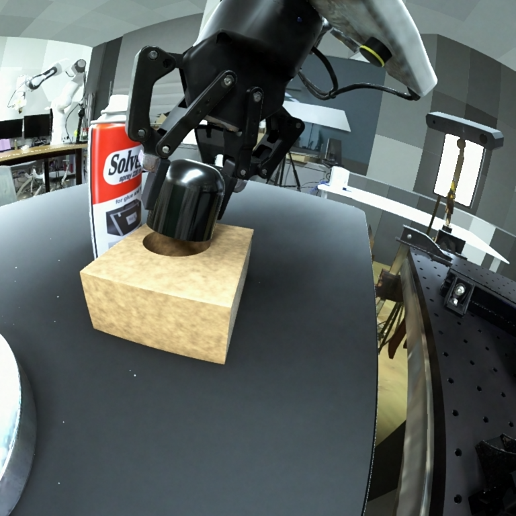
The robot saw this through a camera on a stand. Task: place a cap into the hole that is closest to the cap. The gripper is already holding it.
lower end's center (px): (179, 228)
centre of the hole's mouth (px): (176, 240)
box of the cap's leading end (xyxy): [145, 217, 212, 242]
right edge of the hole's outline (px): (210, 241)
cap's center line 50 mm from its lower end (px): (196, 165)
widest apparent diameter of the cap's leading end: 67 px
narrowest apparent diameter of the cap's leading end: 20 px
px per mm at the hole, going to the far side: 0.5
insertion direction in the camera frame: [-0.16, 0.89, 0.43]
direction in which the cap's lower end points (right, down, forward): [-0.32, 0.90, 0.30]
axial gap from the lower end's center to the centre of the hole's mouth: 11.5 mm
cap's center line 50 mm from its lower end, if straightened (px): (183, 163)
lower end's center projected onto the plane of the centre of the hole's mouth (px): (178, 242)

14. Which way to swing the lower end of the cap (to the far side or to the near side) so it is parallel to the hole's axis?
far side

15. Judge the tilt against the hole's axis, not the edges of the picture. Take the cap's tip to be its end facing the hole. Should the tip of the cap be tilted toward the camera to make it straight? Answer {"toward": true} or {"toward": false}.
{"toward": false}

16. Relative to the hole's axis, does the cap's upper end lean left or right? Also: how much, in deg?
right, 11 degrees

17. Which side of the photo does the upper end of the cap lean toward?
The right.

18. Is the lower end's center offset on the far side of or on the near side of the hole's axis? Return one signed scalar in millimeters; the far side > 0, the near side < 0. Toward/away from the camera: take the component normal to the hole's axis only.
-2.7
